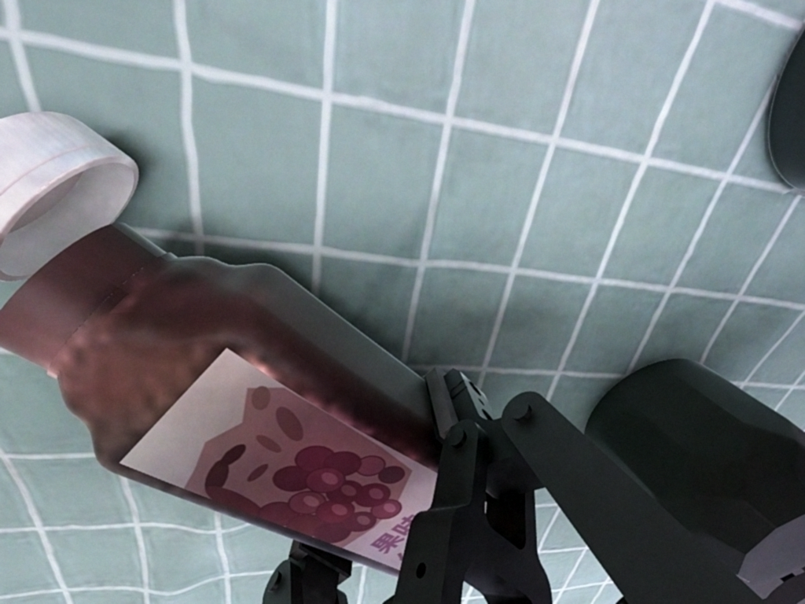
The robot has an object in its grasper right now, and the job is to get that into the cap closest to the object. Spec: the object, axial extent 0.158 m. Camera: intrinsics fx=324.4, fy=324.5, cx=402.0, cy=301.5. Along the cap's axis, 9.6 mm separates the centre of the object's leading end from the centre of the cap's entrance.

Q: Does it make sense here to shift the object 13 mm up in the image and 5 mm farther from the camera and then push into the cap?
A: Yes. It's already straight, so go ahead.
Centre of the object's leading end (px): (68, 279)
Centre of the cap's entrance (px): (75, 218)
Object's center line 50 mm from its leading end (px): (252, 384)
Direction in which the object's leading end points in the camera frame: [-0.69, -0.60, -0.41]
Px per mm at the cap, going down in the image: 4.4
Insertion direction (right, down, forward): [-0.70, -0.60, -0.39]
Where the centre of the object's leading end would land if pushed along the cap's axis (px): (21, 252)
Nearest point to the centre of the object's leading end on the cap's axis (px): (115, 244)
